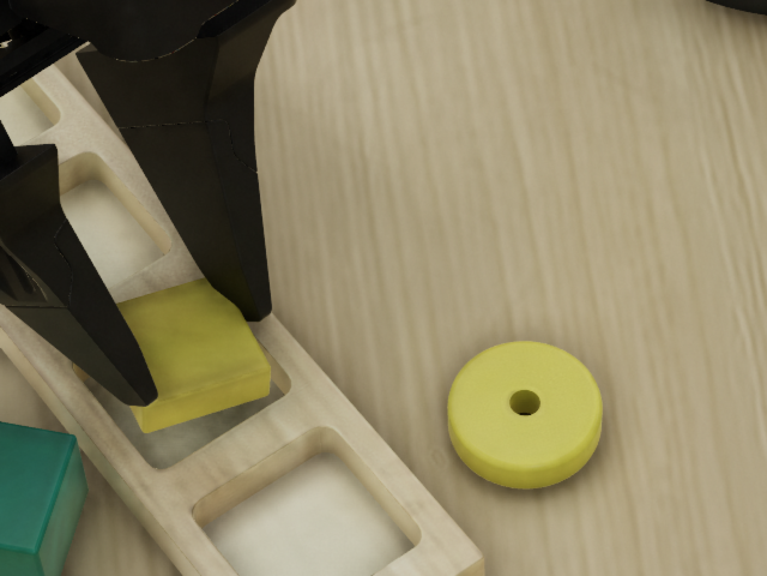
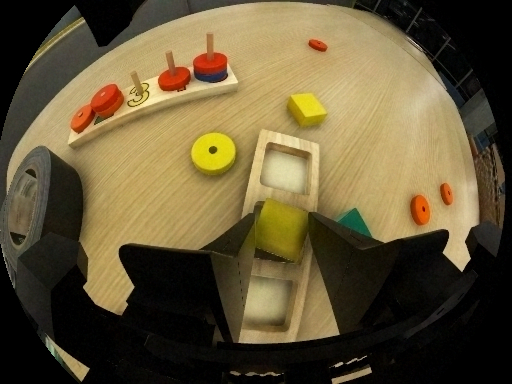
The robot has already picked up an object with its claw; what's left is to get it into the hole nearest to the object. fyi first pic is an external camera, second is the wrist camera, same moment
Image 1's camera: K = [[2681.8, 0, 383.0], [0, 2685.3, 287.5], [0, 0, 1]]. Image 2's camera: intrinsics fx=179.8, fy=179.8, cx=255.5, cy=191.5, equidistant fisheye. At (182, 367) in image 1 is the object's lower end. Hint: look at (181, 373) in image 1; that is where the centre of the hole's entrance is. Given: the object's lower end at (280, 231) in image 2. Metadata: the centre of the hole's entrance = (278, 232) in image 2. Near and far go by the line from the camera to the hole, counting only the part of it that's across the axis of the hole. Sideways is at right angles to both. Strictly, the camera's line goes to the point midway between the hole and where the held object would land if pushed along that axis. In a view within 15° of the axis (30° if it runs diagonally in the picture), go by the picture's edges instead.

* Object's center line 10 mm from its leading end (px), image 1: (182, 339)
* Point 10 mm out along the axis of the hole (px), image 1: (177, 350)
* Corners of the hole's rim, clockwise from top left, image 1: (65, 360), (204, 277), (298, 386), (157, 475)
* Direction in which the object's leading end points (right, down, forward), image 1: [-0.07, 0.65, 0.75]
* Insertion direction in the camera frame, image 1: [0.03, 0.57, 0.82]
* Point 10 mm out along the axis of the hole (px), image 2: (282, 230)
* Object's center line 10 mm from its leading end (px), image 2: (281, 229)
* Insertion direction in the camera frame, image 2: [-0.12, 0.33, 0.94]
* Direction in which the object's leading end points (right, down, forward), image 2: [0.03, 0.33, 0.94]
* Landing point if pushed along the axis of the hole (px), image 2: (278, 231)
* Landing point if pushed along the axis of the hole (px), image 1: (183, 375)
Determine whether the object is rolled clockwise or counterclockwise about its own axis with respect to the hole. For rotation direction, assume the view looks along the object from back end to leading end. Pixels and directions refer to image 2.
Clockwise
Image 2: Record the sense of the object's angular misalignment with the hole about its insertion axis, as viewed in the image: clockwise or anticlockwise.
clockwise
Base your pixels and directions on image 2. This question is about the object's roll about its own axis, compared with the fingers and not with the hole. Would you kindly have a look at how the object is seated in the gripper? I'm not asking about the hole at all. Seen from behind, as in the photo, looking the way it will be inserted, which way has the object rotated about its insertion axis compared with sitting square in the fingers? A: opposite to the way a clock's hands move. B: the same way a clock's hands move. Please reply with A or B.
B
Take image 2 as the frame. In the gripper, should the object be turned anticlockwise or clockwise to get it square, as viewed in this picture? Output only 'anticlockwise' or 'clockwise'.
anticlockwise
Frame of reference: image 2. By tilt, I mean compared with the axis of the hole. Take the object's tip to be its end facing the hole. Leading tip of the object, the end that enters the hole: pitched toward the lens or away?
Away
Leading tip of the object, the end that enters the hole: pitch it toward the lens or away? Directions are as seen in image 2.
Toward the lens
